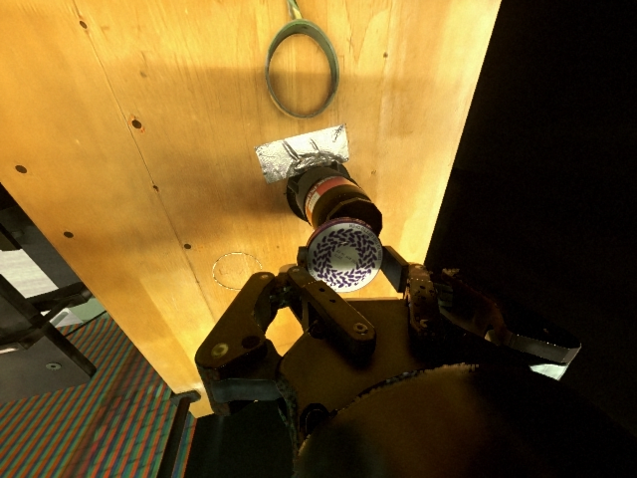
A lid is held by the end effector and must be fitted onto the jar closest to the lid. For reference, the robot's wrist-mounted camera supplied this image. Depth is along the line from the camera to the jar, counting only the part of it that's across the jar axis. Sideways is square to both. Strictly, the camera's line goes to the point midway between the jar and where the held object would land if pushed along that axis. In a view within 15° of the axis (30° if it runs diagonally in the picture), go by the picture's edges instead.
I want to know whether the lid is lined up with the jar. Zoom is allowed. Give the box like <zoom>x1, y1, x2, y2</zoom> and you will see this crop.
<zoom>260, 170, 420, 330</zoom>
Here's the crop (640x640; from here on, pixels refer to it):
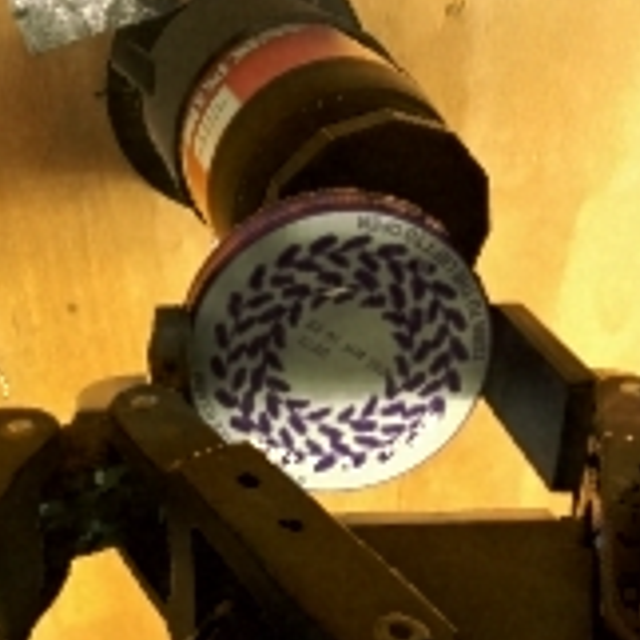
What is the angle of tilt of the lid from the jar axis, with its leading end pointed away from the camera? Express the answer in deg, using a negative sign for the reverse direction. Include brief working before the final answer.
Leading end at x=332, y=340
10 mm back along its center line: x=341, y=361
If it were straight, that would be at x=348, y=367
The difference has a component of 8.7 px towards the camera
At about 3.73 px/mm, that's 8.7 / 3.73 = 2.3 mm
Its rear end leans asin(2.3 / 10) = 13° that way, so its leading end points away from the camera
Final answer: 13
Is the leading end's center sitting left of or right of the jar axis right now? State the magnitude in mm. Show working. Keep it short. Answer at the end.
Leading end at x=332, y=340, jar at x=379, y=239
Gap along the axis ≈ 25.6 mm
Pushed straight on, it lands at x=296, y=283
Its miss has a component of 93.0 px left
Scale that way ≈ 4.13 px/mm
Offset = 93.0 / 4.13 = 22.5 mm
Final answer: 22.5 mm left
